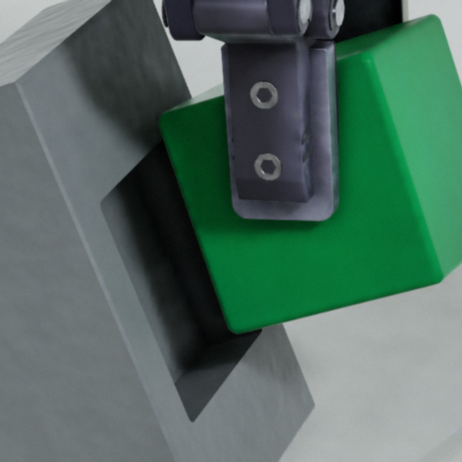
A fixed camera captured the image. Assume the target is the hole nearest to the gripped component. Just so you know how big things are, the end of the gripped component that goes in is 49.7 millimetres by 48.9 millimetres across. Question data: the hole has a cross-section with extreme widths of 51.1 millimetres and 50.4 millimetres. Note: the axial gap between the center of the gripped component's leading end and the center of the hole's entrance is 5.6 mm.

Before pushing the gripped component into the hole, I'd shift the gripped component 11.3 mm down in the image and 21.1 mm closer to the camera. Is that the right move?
Not yet. Roll the gripped component 7.8° counterclockwise, as seen from its back end. Then make that move, and push it straight in.
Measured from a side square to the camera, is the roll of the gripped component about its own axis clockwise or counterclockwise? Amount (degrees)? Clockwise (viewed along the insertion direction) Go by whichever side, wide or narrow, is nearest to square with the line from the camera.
7.2° counterclockwise
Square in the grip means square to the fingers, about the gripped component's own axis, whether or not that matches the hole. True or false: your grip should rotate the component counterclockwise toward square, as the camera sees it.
True
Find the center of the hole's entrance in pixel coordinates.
(185, 269)
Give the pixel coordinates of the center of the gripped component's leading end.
(233, 201)
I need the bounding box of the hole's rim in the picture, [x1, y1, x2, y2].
[98, 121, 263, 426]
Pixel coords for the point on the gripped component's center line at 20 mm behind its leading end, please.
(314, 178)
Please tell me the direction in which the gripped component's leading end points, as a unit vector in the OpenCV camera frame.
[-0.85, 0.21, 0.48]
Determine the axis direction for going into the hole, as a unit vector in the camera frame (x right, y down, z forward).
[-0.86, 0.21, 0.47]
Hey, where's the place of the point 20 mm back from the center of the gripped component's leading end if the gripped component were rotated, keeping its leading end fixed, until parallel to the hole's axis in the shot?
(315, 178)
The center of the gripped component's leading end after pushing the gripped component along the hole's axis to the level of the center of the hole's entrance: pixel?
(210, 208)
